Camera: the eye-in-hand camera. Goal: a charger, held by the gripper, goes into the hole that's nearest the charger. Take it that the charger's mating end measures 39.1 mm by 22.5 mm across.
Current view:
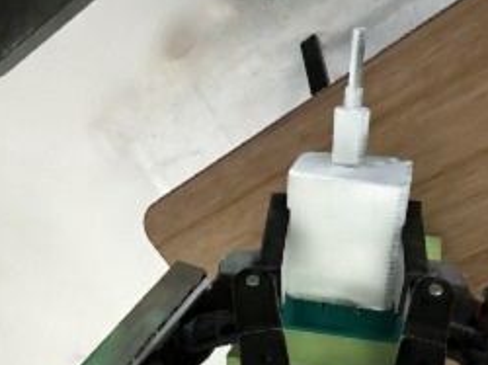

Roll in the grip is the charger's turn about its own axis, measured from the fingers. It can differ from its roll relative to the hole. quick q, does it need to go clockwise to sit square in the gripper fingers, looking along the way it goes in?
no
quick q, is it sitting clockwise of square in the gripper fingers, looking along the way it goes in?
yes
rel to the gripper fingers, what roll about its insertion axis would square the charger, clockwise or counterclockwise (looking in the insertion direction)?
counterclockwise
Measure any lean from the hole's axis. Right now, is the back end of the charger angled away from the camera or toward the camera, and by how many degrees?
Toward the camera, 5 degrees
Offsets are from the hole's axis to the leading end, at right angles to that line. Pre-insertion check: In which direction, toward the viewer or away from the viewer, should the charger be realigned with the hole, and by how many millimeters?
Toward the viewer, 2.5 mm
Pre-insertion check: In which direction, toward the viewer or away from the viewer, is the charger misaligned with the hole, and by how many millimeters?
Away from the viewer, 2.5 mm
